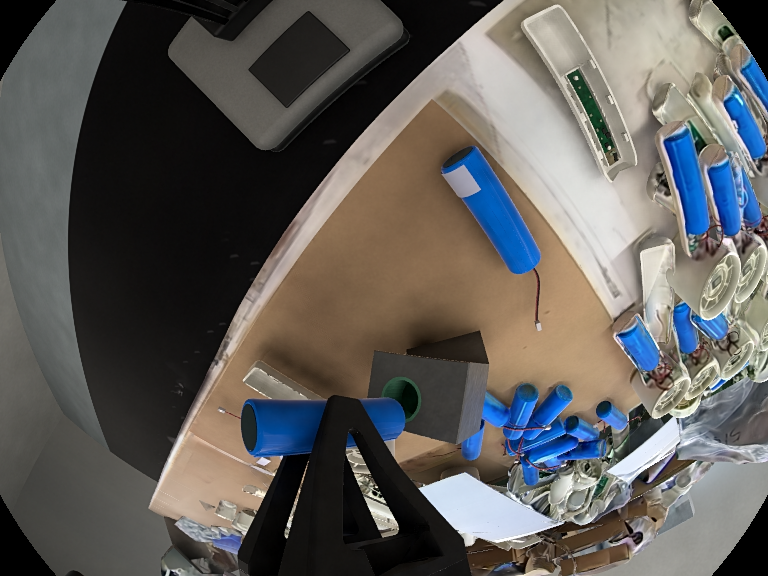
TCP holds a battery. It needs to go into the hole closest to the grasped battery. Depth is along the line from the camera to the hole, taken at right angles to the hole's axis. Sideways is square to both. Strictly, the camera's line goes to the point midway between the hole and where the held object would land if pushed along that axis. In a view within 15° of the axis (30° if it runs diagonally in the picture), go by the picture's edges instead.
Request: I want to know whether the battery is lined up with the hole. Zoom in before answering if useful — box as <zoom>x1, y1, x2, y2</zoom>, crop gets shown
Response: <zoom>230, 270, 500, 540</zoom>
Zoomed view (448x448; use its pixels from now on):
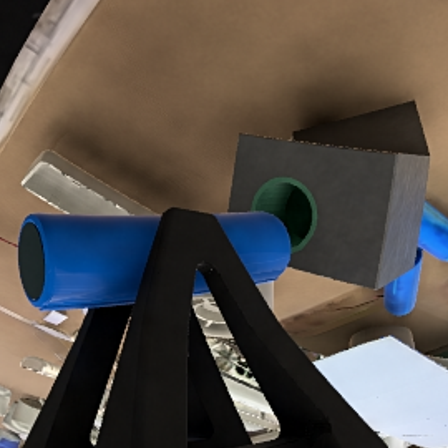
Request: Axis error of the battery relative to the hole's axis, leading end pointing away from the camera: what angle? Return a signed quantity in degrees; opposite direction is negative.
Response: -11
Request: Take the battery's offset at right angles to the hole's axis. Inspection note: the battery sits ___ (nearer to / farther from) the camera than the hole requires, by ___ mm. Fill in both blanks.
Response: Nearer to, 4.9 mm
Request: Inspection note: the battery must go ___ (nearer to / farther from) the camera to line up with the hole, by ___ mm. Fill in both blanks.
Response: Farther from, 4.9 mm
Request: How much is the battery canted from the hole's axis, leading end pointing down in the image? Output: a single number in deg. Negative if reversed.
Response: 2
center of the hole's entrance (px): (283, 215)
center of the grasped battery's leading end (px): (266, 246)
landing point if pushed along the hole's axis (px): (299, 240)
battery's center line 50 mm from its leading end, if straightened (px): (147, 265)
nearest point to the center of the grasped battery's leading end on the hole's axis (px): (249, 219)
